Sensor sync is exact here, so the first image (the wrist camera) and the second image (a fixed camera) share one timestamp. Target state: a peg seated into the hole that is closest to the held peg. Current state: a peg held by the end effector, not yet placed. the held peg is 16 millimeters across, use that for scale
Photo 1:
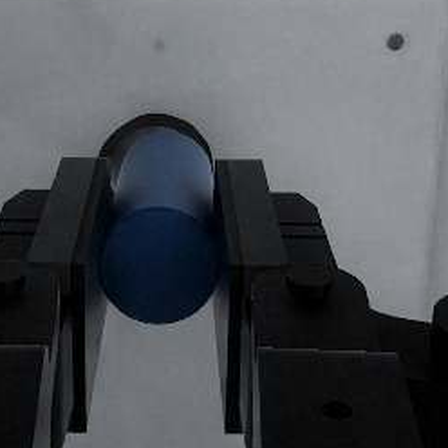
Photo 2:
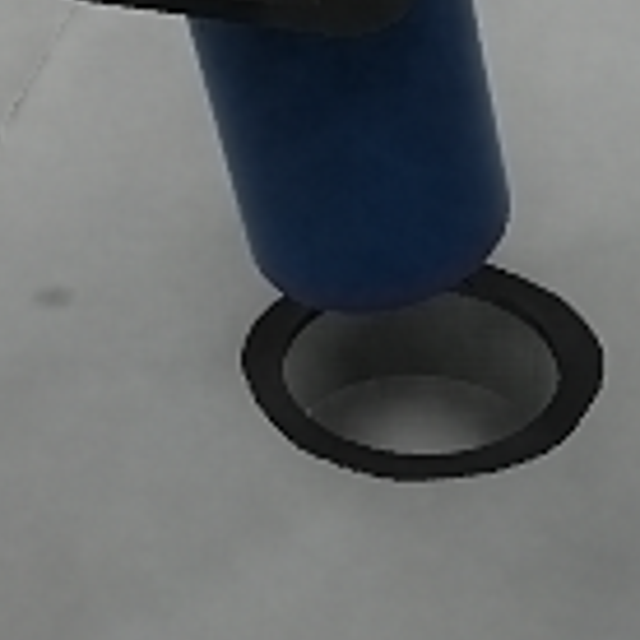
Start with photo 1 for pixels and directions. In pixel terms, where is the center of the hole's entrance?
(154, 170)
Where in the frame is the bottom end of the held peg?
(166, 175)
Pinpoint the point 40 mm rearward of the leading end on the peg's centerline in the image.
(160, 244)
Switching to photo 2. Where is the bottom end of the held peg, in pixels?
(379, 222)
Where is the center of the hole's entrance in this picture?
(421, 363)
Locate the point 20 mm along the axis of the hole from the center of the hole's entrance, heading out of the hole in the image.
(430, 95)
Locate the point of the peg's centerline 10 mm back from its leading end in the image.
(351, 100)
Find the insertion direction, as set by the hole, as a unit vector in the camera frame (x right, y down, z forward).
[-0.02, 0.80, 0.60]
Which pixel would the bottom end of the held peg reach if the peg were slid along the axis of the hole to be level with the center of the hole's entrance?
(376, 348)
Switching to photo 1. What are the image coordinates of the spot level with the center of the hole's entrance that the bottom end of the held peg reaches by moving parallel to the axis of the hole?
(158, 154)
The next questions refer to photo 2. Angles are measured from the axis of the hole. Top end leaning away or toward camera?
toward
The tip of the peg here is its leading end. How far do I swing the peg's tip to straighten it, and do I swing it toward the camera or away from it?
8°, toward the camera
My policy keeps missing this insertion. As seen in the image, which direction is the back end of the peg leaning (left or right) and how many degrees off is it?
Left, 10 degrees
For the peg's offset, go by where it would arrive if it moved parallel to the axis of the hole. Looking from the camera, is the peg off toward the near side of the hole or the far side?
Far side
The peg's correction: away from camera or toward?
Toward the camera.
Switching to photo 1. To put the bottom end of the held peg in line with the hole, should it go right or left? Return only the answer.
left
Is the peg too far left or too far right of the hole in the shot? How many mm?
Right, 1.7 mm
